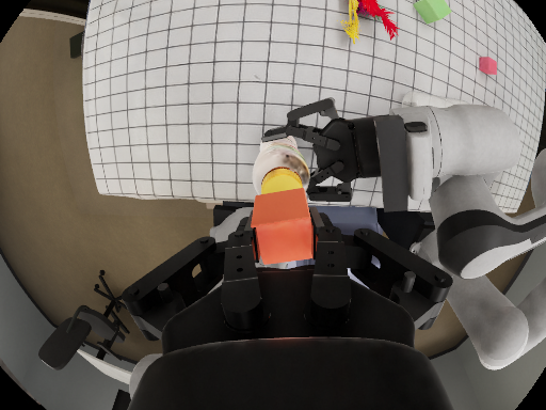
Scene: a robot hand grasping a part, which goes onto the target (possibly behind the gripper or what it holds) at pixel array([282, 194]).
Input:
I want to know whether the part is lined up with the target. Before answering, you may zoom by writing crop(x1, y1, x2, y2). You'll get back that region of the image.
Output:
crop(230, 150, 350, 270)
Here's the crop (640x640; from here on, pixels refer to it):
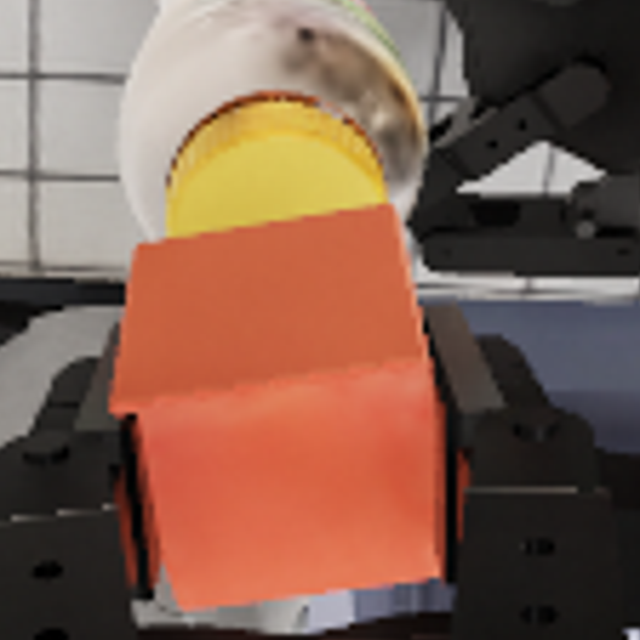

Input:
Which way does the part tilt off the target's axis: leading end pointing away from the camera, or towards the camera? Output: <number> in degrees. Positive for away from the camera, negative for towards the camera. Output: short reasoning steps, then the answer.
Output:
Leading end at (285, 326)
30 mm back along its center line: (291, 472)
If it were straight, that would be at (294, 449)
The difference has a component of 24.1 px away from the camera
At about 6.8 px/mm, that's 24.1 / 6.8 = 3.5 mm
Its rear end leans asin(3.5 / 30) = 7° that way, so its leading end points towards the camera
Answer: -7

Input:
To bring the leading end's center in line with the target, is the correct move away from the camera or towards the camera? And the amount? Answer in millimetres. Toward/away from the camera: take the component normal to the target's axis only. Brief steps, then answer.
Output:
Leading end at (285, 326), target at (279, 237)
Gap along the axis ≈ 37.4 mm
Pushed straight on, it lands at (277, 218)
Its miss has a component of 18.9 px towards the camera
Scale that way ≈ 5.37 px/mm
Offset = 18.9 / 5.37 = 3.5 mm
Answer: Away, 3.5 mm

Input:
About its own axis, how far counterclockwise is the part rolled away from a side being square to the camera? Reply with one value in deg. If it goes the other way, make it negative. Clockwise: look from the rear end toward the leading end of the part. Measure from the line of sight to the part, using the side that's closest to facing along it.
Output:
8

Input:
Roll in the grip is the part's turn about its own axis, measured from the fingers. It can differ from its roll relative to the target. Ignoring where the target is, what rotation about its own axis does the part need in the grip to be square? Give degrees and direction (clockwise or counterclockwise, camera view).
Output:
7° clockwise

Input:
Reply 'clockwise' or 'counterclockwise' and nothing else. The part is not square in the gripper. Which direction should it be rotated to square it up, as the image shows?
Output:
clockwise

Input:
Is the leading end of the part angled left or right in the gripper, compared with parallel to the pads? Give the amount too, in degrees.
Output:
0°
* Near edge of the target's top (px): (271, 133)
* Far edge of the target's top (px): (285, 333)
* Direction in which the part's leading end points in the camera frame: [0.01, -0.56, 0.83]
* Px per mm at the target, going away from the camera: 5.3
